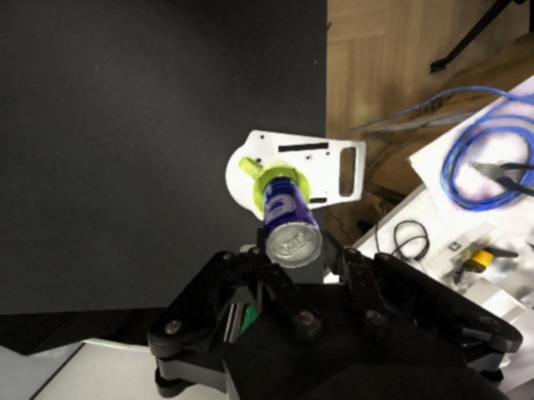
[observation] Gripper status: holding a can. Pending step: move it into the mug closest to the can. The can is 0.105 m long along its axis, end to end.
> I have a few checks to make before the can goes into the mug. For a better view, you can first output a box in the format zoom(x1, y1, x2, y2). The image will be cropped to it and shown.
zoom(190, 110, 350, 270)
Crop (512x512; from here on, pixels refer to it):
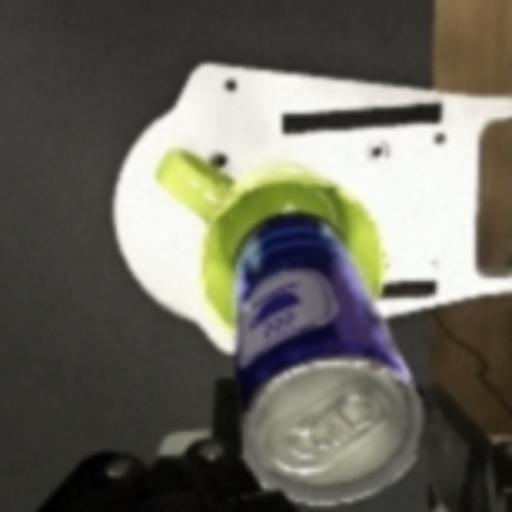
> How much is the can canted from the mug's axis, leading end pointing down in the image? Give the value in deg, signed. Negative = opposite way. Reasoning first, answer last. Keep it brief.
Leading end at (292, 267)
50 mm back along its center line: (306, 330)
If it were straight, that would be at (300, 304)
The difference has a component of 27.0 px down in the image
At about 2.68 px/mm, that's 27.0 / 2.68 = 10.1 mm
Its tail end leans asin(10.1 / 50) = 12° that way, so its leading end points up in the image
So: -12
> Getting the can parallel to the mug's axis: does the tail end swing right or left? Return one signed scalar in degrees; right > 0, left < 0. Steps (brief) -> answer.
Leading end at (292, 267)
50 mm back along its center line: (306, 330)
If it were straight, that would be at (300, 304)
The difference has a component of 7.7 px right
At about 2.82 px/mm, that's 7.7 / 2.82 = 2.7 mm
Its tail end leans asin(2.7 / 50) = 3° that way, so its leading end points left
So: -3
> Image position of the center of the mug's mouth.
(291, 270)
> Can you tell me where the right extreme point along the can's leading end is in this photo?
(351, 266)
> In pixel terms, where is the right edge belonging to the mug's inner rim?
(380, 270)
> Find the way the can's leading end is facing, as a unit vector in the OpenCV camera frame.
[-0.03, -0.47, 0.88]
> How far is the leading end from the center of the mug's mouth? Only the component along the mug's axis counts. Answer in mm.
Hard to tell from this far: roughly 0 to 21 mm. A closer look would help.
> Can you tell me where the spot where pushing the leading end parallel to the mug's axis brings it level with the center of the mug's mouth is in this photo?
(290, 261)
